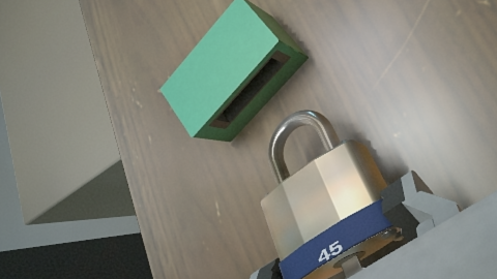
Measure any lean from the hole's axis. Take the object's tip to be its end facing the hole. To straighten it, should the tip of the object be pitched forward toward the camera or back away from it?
The tip should be pitched forward toward the camera.
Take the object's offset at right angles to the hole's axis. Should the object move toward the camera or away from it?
away
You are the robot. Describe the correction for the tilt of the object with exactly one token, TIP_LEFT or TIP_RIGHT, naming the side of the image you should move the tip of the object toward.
TIP_LEFT
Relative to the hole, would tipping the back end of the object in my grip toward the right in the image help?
Yes
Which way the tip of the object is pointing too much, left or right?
It points too much to the right.
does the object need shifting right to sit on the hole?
no
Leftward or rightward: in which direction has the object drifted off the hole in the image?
Rightward
